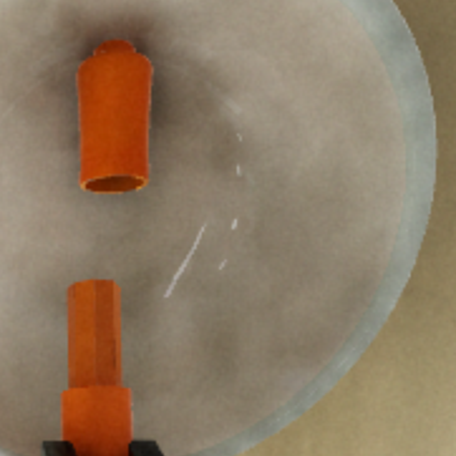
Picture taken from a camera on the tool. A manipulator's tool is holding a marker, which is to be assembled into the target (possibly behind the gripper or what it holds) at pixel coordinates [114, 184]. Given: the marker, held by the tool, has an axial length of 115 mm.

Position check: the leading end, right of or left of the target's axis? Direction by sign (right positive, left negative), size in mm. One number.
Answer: -5
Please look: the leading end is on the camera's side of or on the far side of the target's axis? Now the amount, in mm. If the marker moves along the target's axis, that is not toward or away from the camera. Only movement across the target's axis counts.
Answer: Unclear from this view: somewhere between 5 mm to the camera's side and 5 mm to the far side. A closer look or another angle would help.
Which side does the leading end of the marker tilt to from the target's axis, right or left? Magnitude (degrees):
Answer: 1.3° left
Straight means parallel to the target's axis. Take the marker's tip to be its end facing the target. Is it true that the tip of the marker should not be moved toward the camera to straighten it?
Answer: No
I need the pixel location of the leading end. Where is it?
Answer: (93, 287)
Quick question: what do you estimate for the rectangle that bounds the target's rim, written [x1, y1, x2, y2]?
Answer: [85, 176, 143, 192]
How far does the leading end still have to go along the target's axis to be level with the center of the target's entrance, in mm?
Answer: 26 mm
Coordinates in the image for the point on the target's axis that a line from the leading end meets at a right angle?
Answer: (113, 287)
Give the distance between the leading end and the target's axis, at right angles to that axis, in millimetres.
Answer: 6
